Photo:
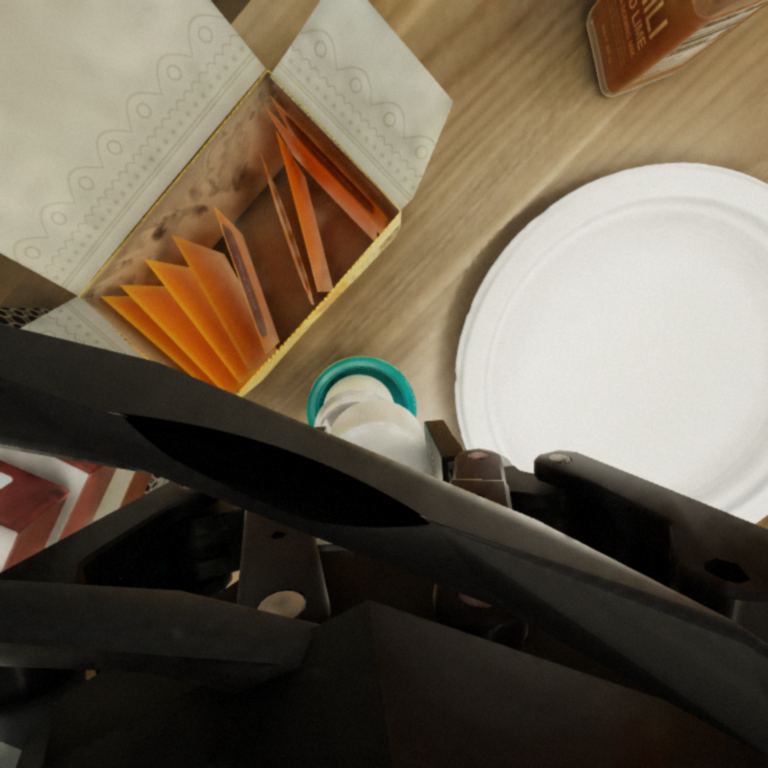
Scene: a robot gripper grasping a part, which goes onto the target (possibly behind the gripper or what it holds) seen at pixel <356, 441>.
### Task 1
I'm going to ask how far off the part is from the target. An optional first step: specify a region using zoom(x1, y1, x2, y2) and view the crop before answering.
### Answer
zoom(240, 330, 460, 550)
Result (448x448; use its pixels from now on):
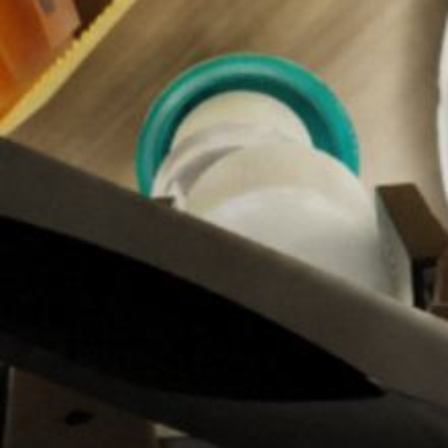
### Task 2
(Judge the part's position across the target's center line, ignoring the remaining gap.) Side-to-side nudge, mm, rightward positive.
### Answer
-7 mm
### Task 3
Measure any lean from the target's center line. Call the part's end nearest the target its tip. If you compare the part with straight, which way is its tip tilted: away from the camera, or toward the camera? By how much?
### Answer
Toward the camera, 7 degrees
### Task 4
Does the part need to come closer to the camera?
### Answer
No.
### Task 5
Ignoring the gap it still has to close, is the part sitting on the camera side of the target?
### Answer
Yes
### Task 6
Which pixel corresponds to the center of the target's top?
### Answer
[236, 227]
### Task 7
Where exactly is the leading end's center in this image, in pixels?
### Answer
[277, 233]
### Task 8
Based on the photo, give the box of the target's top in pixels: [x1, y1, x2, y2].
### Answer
[153, 146, 321, 306]
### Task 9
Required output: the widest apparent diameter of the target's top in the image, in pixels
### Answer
168
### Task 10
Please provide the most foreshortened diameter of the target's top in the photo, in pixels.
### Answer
160
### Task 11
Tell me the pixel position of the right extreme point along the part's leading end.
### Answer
[375, 236]
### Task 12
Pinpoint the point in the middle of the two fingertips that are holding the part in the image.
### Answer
[279, 247]
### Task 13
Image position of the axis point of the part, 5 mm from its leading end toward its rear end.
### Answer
[278, 247]
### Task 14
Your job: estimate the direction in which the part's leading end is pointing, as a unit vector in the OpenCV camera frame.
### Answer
[-0.04, -0.32, 0.95]
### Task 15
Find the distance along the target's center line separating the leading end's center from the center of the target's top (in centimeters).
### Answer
0.9
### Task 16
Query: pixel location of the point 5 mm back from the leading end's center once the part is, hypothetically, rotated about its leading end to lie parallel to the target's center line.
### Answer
[277, 243]
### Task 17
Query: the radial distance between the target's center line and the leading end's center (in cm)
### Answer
0.7
